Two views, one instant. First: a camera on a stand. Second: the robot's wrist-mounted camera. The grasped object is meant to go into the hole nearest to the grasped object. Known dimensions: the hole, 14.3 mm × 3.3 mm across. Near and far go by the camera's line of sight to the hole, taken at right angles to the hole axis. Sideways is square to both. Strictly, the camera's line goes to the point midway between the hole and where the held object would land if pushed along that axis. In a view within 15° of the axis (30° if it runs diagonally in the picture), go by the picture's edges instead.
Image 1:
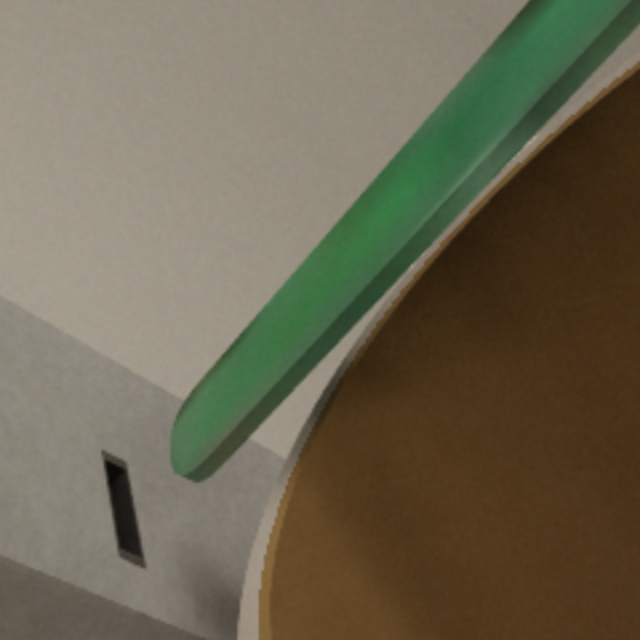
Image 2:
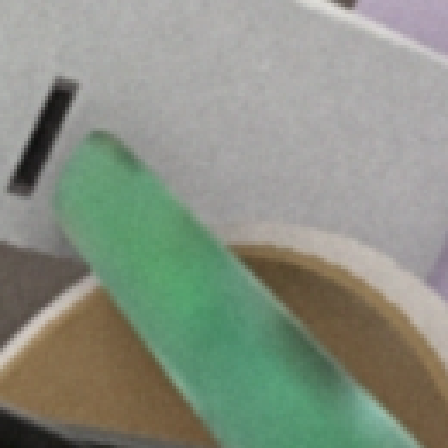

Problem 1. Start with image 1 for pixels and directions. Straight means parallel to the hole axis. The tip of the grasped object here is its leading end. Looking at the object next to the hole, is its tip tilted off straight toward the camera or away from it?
Its tip is tilted off away from the camera.
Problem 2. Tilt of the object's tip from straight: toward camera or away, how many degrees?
Away, 5°
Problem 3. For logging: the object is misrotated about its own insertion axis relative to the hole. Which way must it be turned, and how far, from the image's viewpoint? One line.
counterclockwise 7 degrees
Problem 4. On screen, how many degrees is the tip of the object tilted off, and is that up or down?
4°, down
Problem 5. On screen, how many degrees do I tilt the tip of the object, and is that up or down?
4°, up
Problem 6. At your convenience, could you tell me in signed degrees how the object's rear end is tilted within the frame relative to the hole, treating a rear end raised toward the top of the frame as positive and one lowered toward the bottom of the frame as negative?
+4°
